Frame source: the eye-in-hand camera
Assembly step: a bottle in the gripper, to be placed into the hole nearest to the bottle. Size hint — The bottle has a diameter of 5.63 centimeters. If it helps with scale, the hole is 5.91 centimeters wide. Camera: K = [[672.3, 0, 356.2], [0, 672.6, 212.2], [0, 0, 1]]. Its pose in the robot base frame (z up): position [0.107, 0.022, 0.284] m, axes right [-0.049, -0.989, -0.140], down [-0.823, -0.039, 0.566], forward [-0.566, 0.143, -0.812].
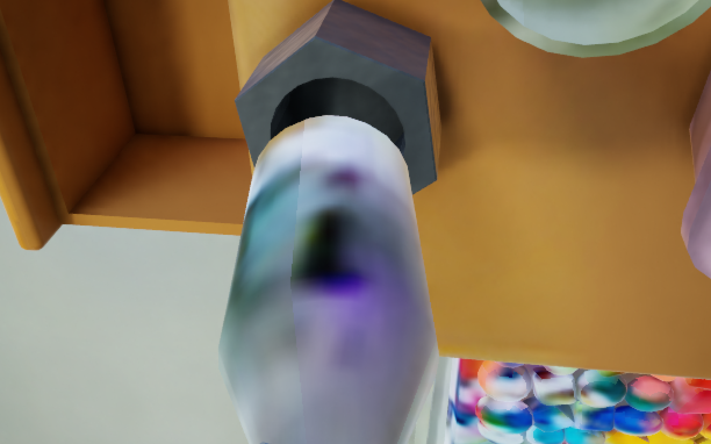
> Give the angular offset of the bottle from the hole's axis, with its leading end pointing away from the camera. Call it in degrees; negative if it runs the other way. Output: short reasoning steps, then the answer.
Leading end at [331, 177]
50 mm back along its center line: [330, 261]
If it were straight, that would be at [304, 261]
The difference has a component of 7.0 px towards the camera
At about 2.47 px/mm, that's 7.0 / 2.47 = 2.8 mm
Its rear end leans asin(2.8 / 50) = 3° that way, so its leading end points away from the camera
So: 3

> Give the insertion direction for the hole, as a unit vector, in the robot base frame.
[0.00, 0.00, -1.00]

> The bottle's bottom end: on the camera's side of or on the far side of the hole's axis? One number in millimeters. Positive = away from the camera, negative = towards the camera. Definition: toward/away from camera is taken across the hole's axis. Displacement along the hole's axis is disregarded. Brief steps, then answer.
Leading end at [331, 177], hole at [337, 141]
Gap along the axis ≈ 45.4 mm
Pushed straight in, it lands at [349, 121]
Its miss has a component of 23.4 px towards the camera
Scale that way ≈ 2.04 px/mm
Offset = 23.4 / 2.04 = 11.5 mm
So: -11.5

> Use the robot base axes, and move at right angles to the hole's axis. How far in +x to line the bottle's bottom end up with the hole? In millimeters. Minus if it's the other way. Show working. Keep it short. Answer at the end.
Move right ≈ -2.4 mm, along [-0.34, -0.94, 0.00]
Move away from the camera ≈ 11.5 mm, along [-0.94, 0.34, 0.00]
x: -2.4 × -0.34 + 11.5 × -0.94 = -10.0 mm
So: -10.0

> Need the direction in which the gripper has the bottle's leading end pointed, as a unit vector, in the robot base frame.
[0.00, 0.16, -0.99]

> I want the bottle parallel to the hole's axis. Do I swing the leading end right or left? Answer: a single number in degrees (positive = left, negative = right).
-9

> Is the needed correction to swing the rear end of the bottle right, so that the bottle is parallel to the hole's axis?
No

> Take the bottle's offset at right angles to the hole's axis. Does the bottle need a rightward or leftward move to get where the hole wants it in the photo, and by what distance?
Leftward, 2.4 mm

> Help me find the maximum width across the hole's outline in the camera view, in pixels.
137 px

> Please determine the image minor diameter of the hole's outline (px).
118 px

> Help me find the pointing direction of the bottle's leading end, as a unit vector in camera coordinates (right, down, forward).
[-0.02, -0.56, 0.83]
